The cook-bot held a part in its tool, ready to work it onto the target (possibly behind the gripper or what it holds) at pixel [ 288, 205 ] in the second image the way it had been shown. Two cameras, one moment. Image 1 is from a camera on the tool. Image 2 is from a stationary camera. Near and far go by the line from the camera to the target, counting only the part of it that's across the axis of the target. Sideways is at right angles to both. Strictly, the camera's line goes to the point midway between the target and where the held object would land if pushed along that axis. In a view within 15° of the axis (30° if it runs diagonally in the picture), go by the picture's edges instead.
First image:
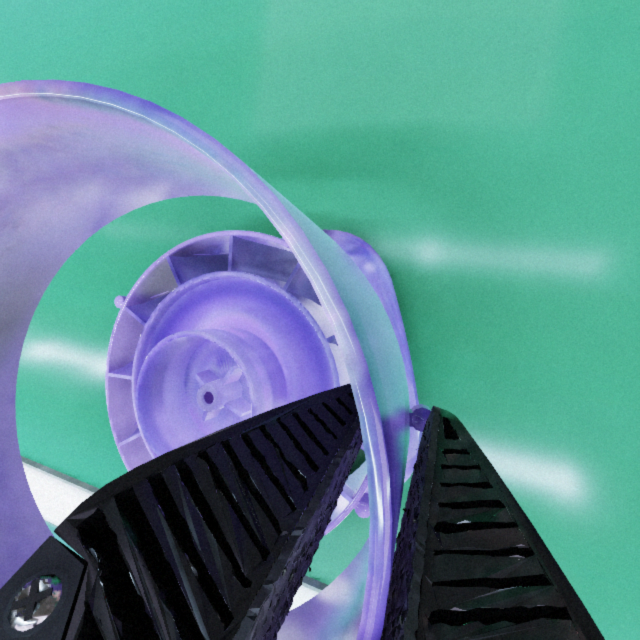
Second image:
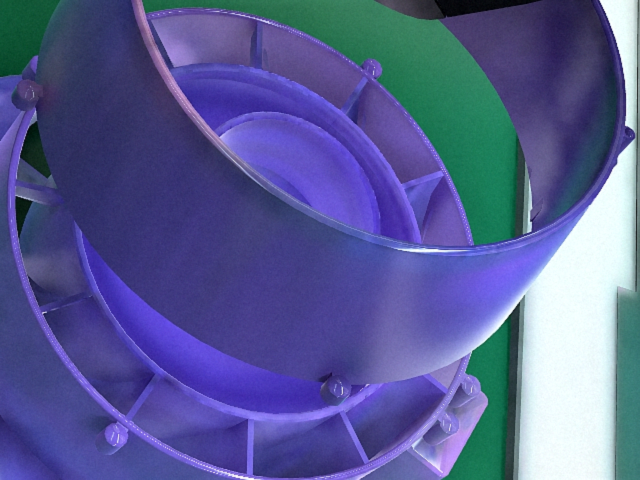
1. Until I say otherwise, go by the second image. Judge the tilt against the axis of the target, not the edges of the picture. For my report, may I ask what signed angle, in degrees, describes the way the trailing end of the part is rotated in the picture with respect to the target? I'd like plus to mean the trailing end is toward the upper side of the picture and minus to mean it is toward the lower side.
+7°

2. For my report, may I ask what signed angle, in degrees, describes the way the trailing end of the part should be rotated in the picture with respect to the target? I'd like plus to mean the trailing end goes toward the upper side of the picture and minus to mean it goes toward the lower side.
-7°

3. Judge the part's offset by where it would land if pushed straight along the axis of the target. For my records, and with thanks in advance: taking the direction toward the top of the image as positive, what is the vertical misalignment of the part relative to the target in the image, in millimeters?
+9.4 mm

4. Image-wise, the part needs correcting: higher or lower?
Lower

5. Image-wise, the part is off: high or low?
High
